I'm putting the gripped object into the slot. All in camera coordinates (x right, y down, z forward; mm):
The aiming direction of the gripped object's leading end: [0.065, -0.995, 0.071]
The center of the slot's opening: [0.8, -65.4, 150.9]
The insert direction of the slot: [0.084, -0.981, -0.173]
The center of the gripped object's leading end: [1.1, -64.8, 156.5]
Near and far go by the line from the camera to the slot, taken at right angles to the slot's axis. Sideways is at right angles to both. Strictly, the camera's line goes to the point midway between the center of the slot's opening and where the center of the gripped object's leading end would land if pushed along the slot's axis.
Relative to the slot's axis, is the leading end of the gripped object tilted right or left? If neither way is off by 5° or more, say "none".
none
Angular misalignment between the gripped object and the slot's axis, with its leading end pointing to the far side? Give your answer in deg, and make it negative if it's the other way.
14
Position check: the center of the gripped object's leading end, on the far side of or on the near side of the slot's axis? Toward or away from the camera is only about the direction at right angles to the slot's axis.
Far side
